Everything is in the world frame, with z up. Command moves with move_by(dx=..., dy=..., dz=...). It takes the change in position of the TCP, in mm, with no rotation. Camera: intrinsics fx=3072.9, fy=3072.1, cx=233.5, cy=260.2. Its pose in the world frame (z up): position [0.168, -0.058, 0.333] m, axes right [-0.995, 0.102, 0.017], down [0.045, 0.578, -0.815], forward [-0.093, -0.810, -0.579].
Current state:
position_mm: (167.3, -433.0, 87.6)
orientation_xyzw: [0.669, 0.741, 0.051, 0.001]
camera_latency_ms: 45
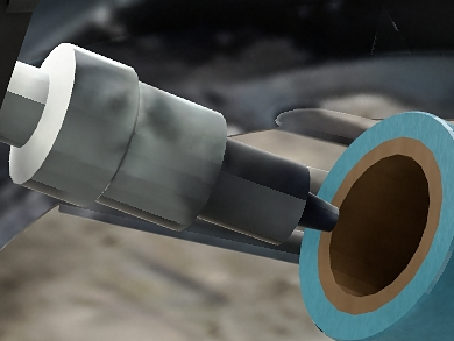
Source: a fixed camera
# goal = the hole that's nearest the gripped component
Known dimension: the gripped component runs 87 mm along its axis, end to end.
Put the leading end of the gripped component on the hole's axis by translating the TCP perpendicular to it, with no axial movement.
move_by(dx=-2.5, dy=2.3, dz=2.7)
